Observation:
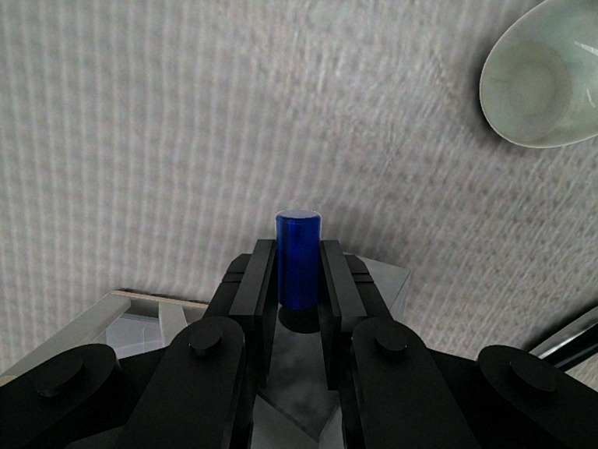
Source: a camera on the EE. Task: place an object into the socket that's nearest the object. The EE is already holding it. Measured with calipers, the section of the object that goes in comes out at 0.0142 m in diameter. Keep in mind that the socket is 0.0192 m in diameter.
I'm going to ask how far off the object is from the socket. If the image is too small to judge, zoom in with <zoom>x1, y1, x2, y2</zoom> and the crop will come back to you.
<zoom>210, 180, 410, 380</zoom>
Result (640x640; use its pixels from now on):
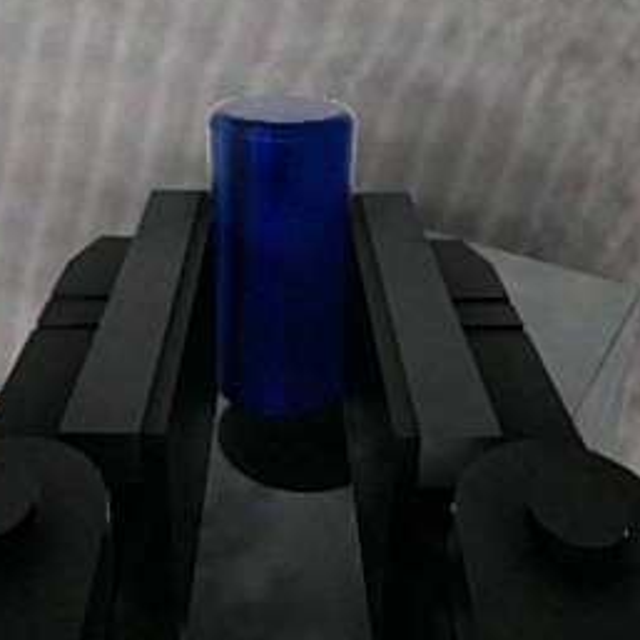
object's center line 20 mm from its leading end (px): (280, 204)
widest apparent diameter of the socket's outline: 172 px
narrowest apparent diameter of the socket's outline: 112 px
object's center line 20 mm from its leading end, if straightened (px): (283, 206)
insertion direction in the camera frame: [-0.03, 0.96, 0.29]
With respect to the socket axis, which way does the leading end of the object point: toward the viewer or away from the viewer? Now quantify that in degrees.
1° toward
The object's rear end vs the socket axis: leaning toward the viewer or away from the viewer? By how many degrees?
1° away
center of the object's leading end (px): (278, 376)
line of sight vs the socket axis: 53°
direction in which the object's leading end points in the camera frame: [-0.01, 0.96, 0.27]
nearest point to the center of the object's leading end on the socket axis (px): (304, 375)
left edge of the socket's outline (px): (217, 426)
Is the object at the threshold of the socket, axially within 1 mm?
no
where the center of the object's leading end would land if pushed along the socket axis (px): (276, 431)
